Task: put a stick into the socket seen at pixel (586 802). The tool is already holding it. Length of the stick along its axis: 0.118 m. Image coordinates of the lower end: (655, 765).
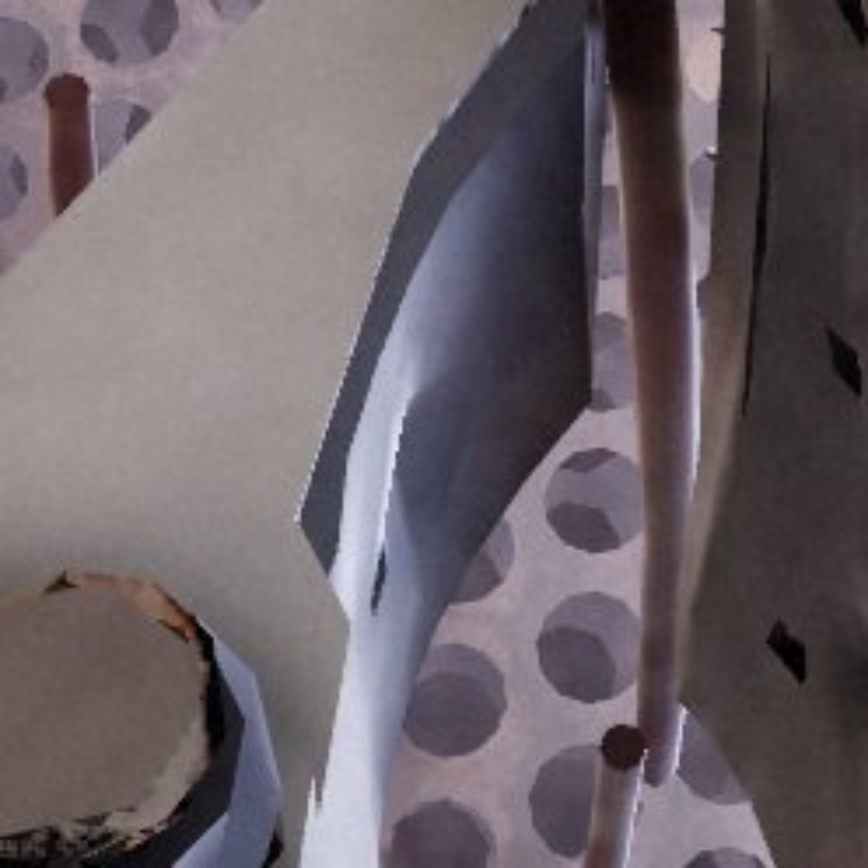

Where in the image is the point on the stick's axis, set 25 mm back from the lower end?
(650, 641)
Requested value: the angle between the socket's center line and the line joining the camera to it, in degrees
16
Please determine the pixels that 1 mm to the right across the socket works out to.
14.2
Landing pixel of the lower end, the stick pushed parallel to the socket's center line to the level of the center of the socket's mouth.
(639, 829)
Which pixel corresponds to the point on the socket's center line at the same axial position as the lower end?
(599, 737)
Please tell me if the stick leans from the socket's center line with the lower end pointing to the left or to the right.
Right
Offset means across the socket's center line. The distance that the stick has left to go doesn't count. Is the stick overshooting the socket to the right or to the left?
right
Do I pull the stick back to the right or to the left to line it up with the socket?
left
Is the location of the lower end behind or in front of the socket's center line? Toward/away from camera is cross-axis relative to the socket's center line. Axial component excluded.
In front
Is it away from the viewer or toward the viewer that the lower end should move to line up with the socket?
Away
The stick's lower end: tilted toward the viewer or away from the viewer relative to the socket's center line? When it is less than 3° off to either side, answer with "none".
none
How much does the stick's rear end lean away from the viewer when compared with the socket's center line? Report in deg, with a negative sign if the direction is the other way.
-1
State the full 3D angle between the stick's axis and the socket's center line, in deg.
5
